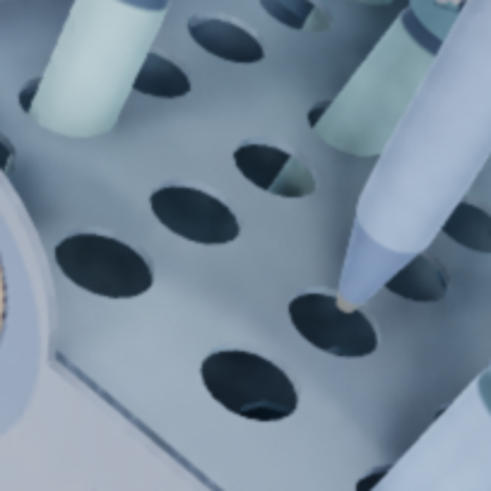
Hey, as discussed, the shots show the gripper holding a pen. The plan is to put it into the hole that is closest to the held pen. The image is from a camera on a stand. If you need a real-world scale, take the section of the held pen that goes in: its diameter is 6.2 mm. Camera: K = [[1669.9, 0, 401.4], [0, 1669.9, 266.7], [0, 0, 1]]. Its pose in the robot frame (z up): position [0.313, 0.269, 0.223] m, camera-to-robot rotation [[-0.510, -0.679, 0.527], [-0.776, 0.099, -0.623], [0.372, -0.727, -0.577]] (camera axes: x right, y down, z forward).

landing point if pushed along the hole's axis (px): (335, 324)
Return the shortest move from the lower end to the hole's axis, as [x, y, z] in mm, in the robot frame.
[0.4, -0.1, 0.0]
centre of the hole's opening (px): (334, 322)
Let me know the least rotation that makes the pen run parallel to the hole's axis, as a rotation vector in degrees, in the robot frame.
[-2, 3, 0]
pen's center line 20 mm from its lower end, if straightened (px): (408, 176)
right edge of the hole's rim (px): (379, 344)
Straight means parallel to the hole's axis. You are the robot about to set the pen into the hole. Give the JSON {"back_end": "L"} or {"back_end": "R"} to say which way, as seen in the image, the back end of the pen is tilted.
{"back_end": "R"}
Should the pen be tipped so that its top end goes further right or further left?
left
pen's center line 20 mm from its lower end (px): (418, 183)
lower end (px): (344, 305)
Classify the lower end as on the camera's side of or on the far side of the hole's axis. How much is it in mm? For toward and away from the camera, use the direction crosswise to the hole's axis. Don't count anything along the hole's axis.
0.4 mm to the camera's side
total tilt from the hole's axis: 4°
